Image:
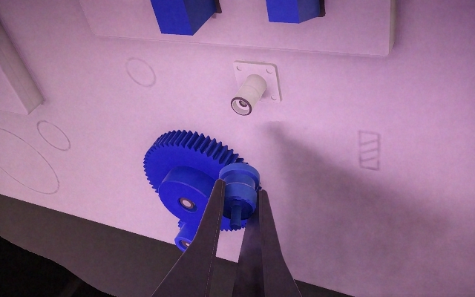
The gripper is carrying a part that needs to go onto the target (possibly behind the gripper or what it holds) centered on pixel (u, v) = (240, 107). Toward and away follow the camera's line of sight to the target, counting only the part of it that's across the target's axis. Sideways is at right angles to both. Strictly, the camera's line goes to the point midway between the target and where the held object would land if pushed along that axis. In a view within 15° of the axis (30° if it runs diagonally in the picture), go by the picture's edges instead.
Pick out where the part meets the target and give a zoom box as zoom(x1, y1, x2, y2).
zoom(110, 67, 340, 297)
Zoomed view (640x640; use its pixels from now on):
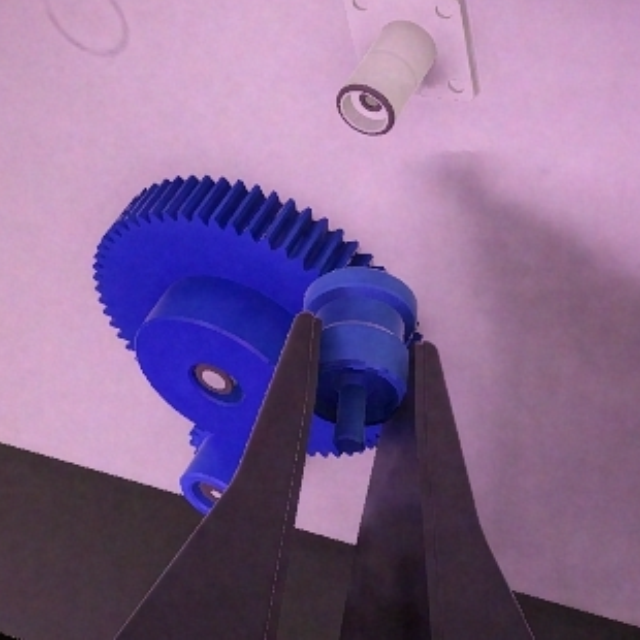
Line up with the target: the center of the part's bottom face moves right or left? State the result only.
Left
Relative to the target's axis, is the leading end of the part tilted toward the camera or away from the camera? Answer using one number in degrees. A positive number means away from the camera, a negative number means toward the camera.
8
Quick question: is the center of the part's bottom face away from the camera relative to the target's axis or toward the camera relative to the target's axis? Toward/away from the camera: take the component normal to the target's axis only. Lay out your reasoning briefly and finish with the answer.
Leading end at [361, 302], target at [364, 112]
Gap along the axis ≈ 17.3 mm
Pushed straight on, it lands at [412, 214]
Its miss has a component of 60.9 px away from the camera
Scale that way ≈ 4.94 px/mm
Offset = 60.9 / 4.94 = 12.3 mm
Final answer: Away
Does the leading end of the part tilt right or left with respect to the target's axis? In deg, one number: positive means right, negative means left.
-19
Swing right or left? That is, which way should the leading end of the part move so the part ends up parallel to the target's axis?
Right
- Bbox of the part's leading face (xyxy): [304, 264, 417, 338]
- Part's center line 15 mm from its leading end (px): [352, 395]
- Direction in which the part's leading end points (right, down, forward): [0.07, -0.72, 0.69]
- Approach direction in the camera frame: [0.41, -0.67, 0.62]
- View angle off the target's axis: 47°
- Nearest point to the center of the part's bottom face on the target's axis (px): [306, 198]
